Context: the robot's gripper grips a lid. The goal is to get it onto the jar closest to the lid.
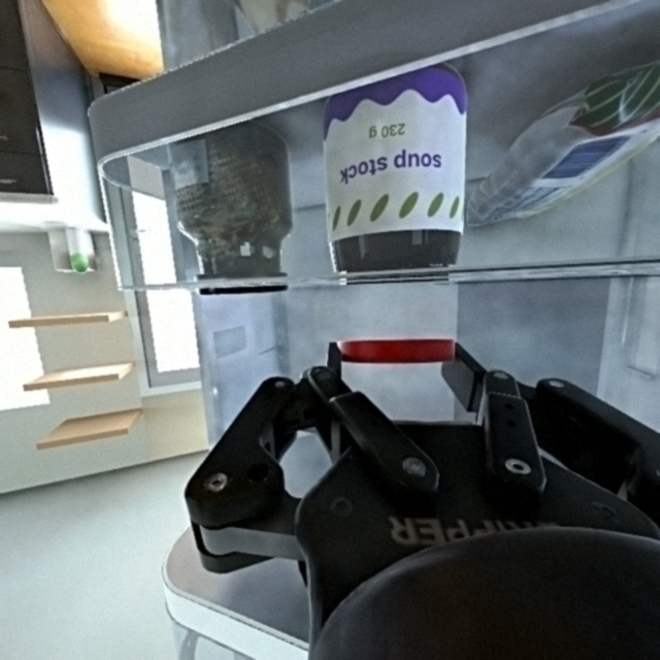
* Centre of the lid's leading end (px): [393, 340]
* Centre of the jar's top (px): [392, 283]
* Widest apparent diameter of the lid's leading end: 117 px
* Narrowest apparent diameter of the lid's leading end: 1 px
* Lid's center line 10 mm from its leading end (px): [393, 358]
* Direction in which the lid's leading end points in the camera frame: [-0.02, -1.00, 0.05]
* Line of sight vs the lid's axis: 89.3 degrees
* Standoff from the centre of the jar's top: 32.4 mm
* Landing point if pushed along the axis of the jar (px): [393, 282]

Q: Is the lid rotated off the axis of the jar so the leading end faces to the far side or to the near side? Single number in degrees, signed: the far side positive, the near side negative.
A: +12.5

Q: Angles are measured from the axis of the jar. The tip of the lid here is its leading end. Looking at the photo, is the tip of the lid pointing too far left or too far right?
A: It's pointing too far left.
